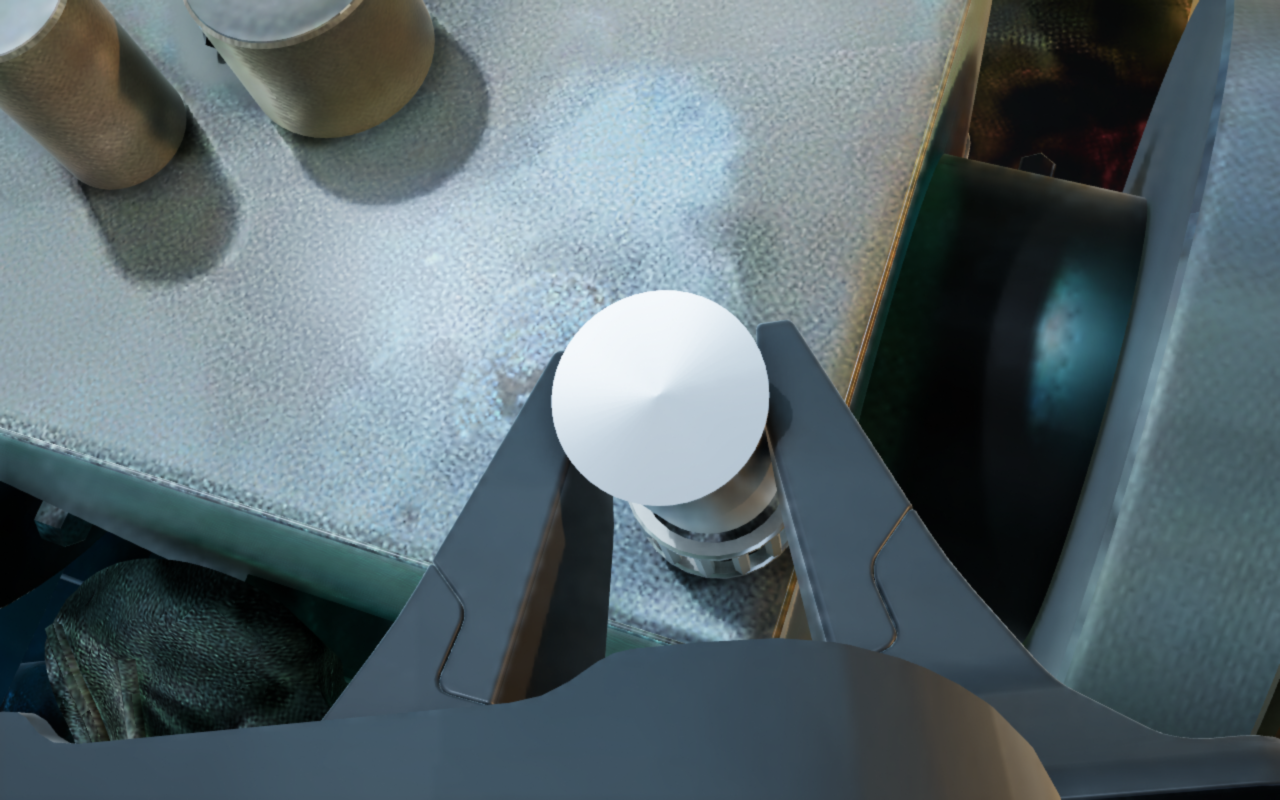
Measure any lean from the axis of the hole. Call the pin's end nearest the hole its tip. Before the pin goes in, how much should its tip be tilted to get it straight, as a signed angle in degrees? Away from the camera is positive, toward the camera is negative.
-8.4°
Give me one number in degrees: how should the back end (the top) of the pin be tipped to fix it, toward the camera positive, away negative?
-8.4°
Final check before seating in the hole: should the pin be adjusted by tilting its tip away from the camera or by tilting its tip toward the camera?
It should be adjusted by tilting its tip 8.4° toward the camera.
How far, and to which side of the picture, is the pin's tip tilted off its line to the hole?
3.7° to the right
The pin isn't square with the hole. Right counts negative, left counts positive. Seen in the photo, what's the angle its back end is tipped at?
3.7°
